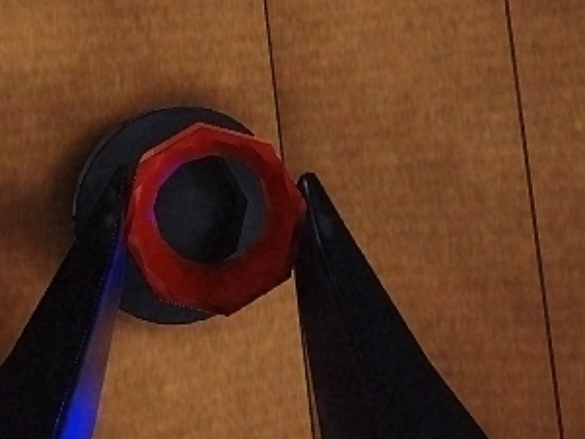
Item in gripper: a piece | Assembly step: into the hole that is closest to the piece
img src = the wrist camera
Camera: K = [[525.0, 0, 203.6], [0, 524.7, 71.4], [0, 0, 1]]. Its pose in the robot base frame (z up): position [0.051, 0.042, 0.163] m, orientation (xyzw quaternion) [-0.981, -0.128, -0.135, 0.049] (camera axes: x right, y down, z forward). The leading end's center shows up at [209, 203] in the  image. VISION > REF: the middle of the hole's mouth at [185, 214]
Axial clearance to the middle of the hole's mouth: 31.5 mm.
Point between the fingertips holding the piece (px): [211, 180]
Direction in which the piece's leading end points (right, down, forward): [-0.06, 0.04, 1.00]
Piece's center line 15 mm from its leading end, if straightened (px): [233, 218]
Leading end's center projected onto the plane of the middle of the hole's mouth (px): [175, 182]

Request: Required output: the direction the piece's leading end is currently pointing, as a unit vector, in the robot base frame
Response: [0.21, 0.08, -0.97]

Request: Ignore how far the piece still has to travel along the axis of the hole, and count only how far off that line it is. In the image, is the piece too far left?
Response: Yes

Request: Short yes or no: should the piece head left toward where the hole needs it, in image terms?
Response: No

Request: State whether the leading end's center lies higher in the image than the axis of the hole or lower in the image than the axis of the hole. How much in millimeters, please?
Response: Higher, 8.4 mm

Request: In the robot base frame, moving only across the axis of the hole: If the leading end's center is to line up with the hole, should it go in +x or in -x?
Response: +x

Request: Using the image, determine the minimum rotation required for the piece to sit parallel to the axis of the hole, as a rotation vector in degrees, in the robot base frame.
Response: [-5, 12, 0]

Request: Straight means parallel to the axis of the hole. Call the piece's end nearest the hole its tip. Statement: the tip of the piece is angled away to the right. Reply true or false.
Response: true

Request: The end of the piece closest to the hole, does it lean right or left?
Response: It leans right.

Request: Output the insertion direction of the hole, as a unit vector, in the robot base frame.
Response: [0.00, 0.00, -1.00]
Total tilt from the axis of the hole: 13.0°
